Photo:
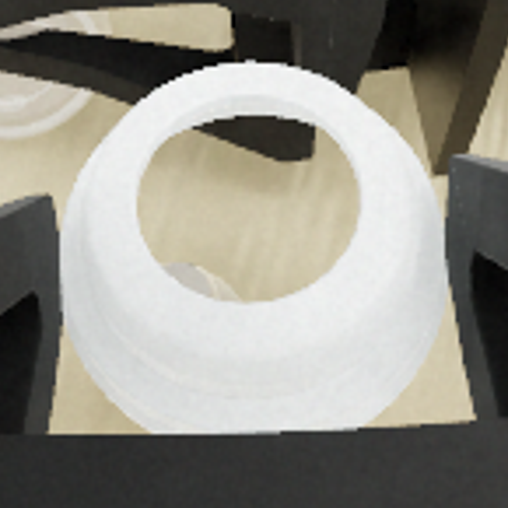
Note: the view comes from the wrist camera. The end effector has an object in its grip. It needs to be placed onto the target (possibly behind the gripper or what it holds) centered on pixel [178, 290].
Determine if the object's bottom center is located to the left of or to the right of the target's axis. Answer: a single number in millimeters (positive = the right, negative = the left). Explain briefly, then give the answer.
Bottom at (253, 266), target at (178, 290)
Gap along the axis ≈ 16.5 mm
Pushed straight on, it lands at (247, 306)
Its miss has a component of 69.8 px to the right
Scale that way ≈ 6.66 px/mm
Offset = 69.8 / 6.66 = 10.5 mm
Final answer: 10.5
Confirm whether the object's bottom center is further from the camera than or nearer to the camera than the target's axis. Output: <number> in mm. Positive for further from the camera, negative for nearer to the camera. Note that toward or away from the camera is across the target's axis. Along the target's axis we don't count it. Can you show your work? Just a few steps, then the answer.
Bottom at (253, 266), target at (178, 290)
Gap along the axis ≈ 16.5 mm
Pushed straight on, it lands at (247, 306)
Its miss has a component of 14.9 px nearer to the camera
Scale that way ≈ 6.27 px/mm
Offset = 14.9 / 6.27 = 2.4 mm
Final answer: -2.4
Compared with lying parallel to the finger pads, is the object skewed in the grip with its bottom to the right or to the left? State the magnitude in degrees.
0 degrees
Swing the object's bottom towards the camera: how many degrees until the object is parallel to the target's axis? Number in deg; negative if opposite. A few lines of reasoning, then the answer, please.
Bottom at (253, 266)
20 mm back along its center line: (249, 207)
If it were straight, that would be at (261, 202)
The difference has a component of 4.7 px nearer to the camera
At about 7.99 px/mm, that's 4.7 / 7.99 = 0.6 mm
Its tail end leans asin(0.6 / 20) = 2° that way, so its bottom points further from the camera
Final answer: 2
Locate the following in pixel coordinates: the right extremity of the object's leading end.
(444, 266)
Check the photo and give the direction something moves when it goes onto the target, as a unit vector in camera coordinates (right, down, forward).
[0.03, 0.44, 0.90]
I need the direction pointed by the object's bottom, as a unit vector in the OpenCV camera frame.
[0.11, 0.42, 0.90]
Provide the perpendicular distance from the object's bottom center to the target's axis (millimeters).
10.7 mm
